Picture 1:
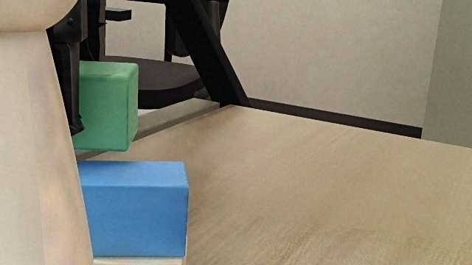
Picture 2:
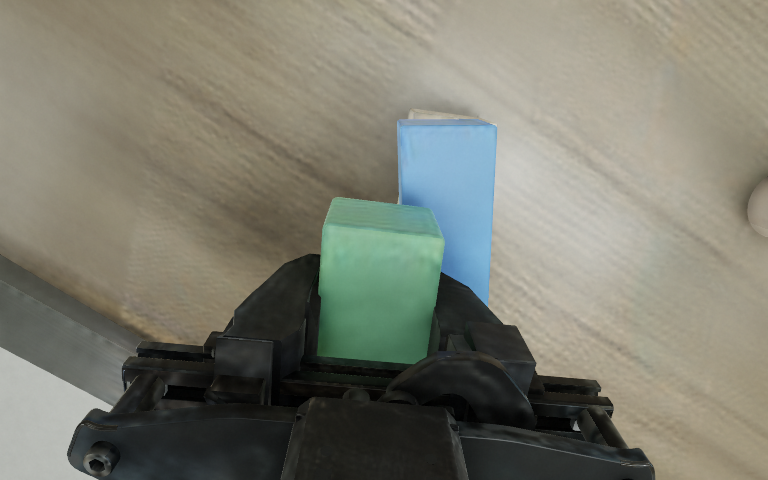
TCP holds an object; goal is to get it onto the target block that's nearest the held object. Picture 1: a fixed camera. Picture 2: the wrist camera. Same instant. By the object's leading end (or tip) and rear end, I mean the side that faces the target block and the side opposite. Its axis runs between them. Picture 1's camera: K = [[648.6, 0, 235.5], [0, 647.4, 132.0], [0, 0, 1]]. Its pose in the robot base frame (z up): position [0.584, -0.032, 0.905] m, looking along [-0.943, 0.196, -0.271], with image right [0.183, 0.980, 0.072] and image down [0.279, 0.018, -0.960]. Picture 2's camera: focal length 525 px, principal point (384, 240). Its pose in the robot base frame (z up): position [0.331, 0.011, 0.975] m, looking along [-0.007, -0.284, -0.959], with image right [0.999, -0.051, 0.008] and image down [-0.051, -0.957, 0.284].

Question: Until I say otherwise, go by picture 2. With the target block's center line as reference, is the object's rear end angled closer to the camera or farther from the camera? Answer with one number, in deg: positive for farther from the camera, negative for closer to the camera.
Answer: 1.1
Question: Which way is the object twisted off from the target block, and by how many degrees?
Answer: Clockwise, 7.8°
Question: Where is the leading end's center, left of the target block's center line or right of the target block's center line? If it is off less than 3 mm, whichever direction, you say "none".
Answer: Left
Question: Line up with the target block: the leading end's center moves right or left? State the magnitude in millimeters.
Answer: Right, 26.2 mm
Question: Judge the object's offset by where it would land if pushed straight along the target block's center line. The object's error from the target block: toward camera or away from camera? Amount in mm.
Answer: Away from camera, 16.1 mm.
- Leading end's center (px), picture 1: (61, 138)
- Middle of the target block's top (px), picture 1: (110, 171)
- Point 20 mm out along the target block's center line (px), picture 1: (111, 120)
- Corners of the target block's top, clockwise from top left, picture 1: (34, 158), (184, 161), (191, 186), (23, 184)
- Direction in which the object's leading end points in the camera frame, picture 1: [-0.06, 0.96, 0.28]
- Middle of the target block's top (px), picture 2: (448, 222)
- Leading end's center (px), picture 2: (373, 293)
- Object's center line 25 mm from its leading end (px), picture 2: (372, 331)
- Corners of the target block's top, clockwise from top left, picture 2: (399, 125), (498, 122), (492, 310), (403, 313)
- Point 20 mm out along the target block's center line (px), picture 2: (457, 241)
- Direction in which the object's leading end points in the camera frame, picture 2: [-0.02, -0.30, 0.95]
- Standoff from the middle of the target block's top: 5.6 mm
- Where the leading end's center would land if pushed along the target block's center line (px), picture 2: (373, 286)
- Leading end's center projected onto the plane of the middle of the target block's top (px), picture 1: (61, 151)
